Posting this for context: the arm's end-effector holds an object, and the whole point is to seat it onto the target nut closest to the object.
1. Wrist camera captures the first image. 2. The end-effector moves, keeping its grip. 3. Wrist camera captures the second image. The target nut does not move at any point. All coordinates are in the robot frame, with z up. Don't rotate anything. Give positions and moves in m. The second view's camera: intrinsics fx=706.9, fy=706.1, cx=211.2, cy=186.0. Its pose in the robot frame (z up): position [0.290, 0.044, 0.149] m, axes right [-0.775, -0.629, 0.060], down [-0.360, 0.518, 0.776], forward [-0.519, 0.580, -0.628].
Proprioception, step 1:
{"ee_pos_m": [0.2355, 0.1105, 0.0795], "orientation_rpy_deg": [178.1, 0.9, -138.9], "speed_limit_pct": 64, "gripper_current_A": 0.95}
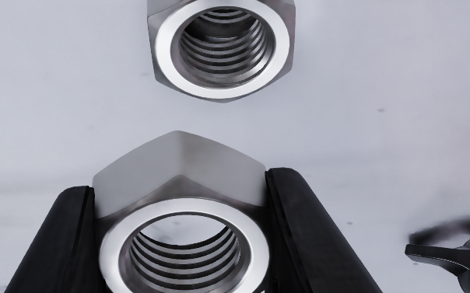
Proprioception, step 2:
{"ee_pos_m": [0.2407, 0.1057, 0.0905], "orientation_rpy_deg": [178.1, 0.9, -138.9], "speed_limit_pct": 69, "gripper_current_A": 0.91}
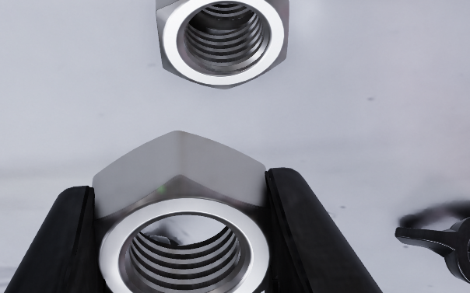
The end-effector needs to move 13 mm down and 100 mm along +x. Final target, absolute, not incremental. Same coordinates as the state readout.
[0.3407, 0.1057, 0.0775]
